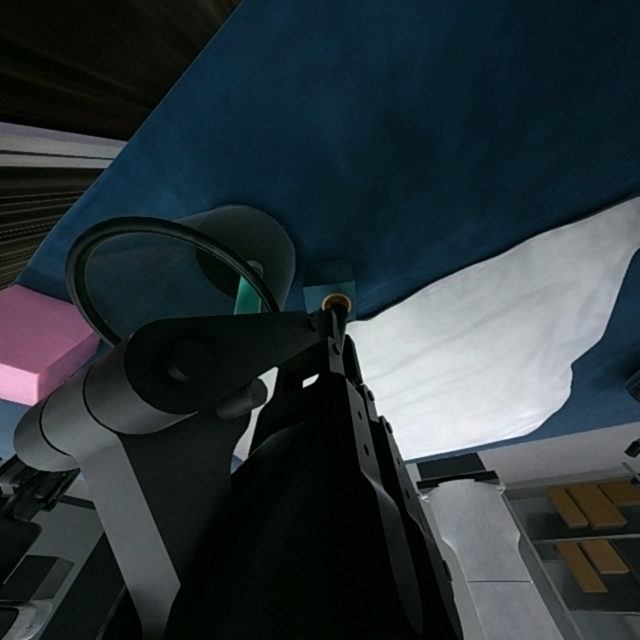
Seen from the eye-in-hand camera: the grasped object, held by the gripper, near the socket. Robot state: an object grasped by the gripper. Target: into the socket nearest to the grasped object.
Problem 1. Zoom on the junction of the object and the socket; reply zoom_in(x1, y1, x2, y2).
zoom_in(310, 250, 410, 350)
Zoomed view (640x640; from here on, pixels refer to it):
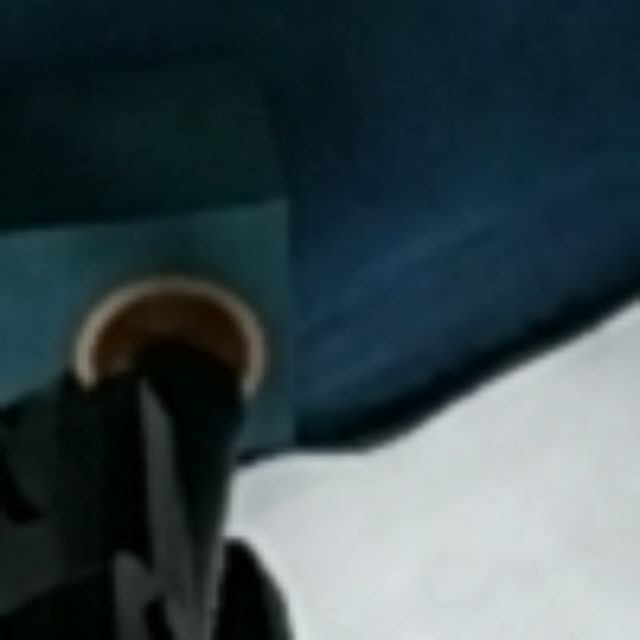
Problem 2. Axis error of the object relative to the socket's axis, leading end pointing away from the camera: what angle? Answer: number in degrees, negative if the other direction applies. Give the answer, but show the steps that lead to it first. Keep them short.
Leading end at (175, 401)
10 mm back along its center line: (163, 454)
If it were straight, that would be at (180, 456)
The difference has a component of 1.7 px closer to the camera
At about 7.68 px/mm, that's 1.7 / 7.68 = 0.2 mm
Its back end leans asin(0.2 / 10) = 1° that way, so its leading end points farther from the camera
So: +1
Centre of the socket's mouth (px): (170, 360)
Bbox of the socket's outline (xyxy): [90, 290, 249, 424]
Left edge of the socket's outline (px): (90, 367)
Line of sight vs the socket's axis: 33 degrees
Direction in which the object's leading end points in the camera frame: [0.19, -0.58, 0.79]
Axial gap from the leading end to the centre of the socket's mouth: 7.6 mm
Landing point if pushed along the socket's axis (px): (171, 363)
